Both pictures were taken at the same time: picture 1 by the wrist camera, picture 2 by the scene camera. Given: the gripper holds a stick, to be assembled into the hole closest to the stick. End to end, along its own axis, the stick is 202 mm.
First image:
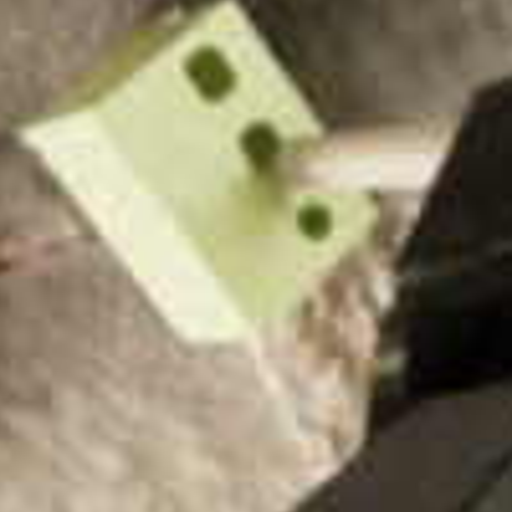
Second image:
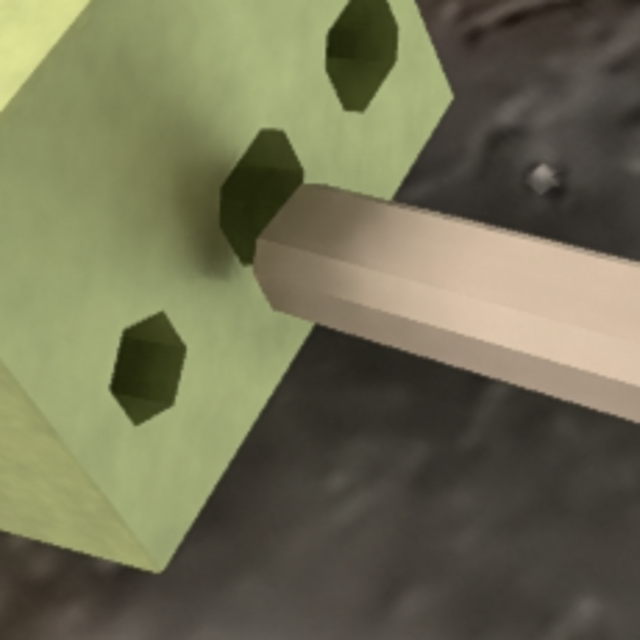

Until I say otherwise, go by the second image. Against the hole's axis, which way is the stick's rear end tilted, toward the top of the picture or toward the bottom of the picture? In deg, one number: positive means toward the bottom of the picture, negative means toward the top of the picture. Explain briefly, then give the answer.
Leading end at [297, 246]
20 mm back along its center line: [499, 302]
If it were straight, that would be at [511, 276]
The difference has a component of 26.9 px toward the bottom of the picture
At about 13.22 px/mm, that's 26.9 / 13.22 = 2.0 mm
Its rear end leans asin(2.0 / 20) = 6° that way, so its leading end points toward the top of the picture
Answer: 6
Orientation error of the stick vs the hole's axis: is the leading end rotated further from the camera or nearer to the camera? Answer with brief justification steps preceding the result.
Leading end at [297, 246]
20 mm back along its center line: [499, 302]
If it were straight, that would be at [511, 276]
The difference has a component of 6.9 px nearer to the camera
At about 6.25 px/mm, that's 6.9 / 6.25 = 1.1 mm
Its rear end leans asin(1.1 / 20) = 3° that way, so its leading end points further from the camera
Answer: Further
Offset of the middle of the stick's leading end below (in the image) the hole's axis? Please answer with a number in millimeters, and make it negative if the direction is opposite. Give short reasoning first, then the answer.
Leading end at [297, 246], hole at [263, 197]
Gap along the axis ≈ 6.5 mm
Pushed straight in, it lands at [234, 237]
Its miss has a component of 43.5 px toward the bottom of the picture
Scale that way ≈ 11.84 px/mm
Offset = 43.5 / 11.84 = 3.7 mm
Answer: 3.7
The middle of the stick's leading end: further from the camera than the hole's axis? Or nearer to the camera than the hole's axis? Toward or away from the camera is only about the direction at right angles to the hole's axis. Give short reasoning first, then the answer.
The second image: leading end at [297, 246], hole at [263, 197]
The first image: leading end at [293, 164], hole at [263, 148]
Let g be the gap along the axis, d the offset away from the second image's camera, and s the offset downward in the second image
s ≈ 3.7 mm
In the second image it looks 3.3 mm out along the axis: 0.8 g + 0.6 d - 0.01 s = 3.3
In the first image it looks 4.5 mm across the axis (down is positive): -0.9 d + 0.43 s = 4.5
Solving: g = 6.6 mm, d = -3.2 mm
Answer: Nearer
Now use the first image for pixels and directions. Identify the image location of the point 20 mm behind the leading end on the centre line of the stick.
[358, 160]
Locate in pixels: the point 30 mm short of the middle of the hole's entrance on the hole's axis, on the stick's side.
[348, 128]
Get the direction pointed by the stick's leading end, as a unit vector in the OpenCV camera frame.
[-0.72, 0.05, 0.70]
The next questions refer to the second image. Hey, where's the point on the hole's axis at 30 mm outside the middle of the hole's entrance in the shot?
[577, 236]
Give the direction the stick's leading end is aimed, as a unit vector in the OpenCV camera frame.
[-0.80, -0.24, 0.55]
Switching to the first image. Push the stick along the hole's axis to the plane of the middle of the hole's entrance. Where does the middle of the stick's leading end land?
[276, 168]
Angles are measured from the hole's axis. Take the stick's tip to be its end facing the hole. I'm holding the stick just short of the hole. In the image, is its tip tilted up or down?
Up
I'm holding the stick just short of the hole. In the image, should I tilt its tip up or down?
Down
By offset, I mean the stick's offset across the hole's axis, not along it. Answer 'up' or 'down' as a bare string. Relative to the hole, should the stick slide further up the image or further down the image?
up
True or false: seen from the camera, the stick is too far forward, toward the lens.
False
